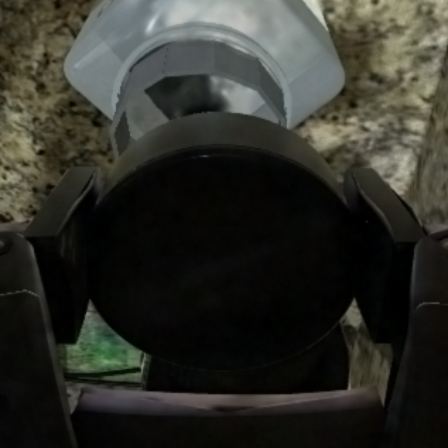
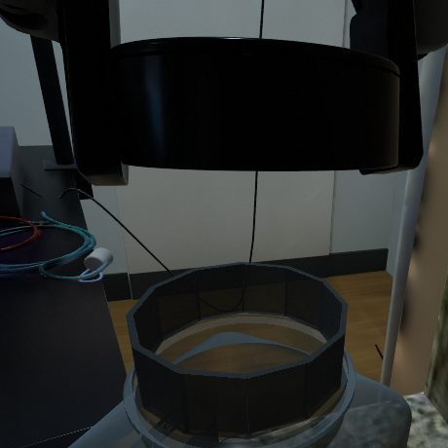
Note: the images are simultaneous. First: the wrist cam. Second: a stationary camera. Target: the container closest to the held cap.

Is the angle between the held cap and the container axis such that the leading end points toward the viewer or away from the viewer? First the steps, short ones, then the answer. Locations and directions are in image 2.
If it were straight, the held cap would be seen about 75° from end-on
It's seen about 87° from end-on
Its tail end leans 87 - 75 = 12° away from the viewer, so its leading end points toward the viewer
Answer: toward
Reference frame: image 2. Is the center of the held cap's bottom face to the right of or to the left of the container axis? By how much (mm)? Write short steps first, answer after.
Leading end at [267, 162], container at [244, 309]
Gap along the axis ≈ 33.3 mm
Pushed straight on, it lands at [268, 298]
Its miss has a component of 24.0 px to the right
Scale that way ≈ 4.31 px/mm
Offset = 24.0 / 4.31 = 5.6 mm
Answer: right, 5.6 mm
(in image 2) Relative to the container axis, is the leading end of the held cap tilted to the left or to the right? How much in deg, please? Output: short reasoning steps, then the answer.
Leading end at [267, 162]
10 mm back along its center line: [265, 112]
If it were straight, that would be at [267, 113]
The difference has a component of 1.9 px to the left
At about 5.05 px/mm, that's 1.9 / 5.05 = 0.4 mm
Its tail end leans asin(0.4 / 10) = 2° that way, so its leading end points to the right
Answer: right, 2°
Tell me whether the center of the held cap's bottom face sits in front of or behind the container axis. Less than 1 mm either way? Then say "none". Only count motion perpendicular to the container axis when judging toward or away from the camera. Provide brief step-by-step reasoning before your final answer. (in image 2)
Image 2: leading end at [267, 162], container at [244, 309]
Image 1: leading end at [222, 227], container at [199, 147]
Let g be the gap along the axis, d the offset away from image 2's camera, and s the offset to the right in image 2
s ≈ 5.6 mm
In image 2 it looks 30.7 mm out along the axis: 0.85 g + 0.53 d - 0.02 s = 30.7
In image 1 it looks 17.3 mm out along the axis: 0.62 g - 0.78 d + 0.11 s = 17.3
Solving: g = 33.2 mm, d = 5.0 mm
Answer: behind
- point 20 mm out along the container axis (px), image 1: [196, 197]
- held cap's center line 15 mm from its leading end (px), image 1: [222, 269]
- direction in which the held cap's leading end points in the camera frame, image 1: [0.01, -0.35, 0.94]
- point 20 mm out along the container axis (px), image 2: [241, 229]
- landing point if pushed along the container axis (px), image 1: [223, 137]
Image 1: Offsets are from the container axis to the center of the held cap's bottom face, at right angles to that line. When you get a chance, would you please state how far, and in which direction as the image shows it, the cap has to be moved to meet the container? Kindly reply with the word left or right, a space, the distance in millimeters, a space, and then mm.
left 6.3 mm
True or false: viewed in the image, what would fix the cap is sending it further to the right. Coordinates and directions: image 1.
False
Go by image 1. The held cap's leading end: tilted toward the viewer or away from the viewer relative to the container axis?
away
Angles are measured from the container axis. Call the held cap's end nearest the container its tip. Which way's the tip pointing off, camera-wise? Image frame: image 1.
Away from the camera.
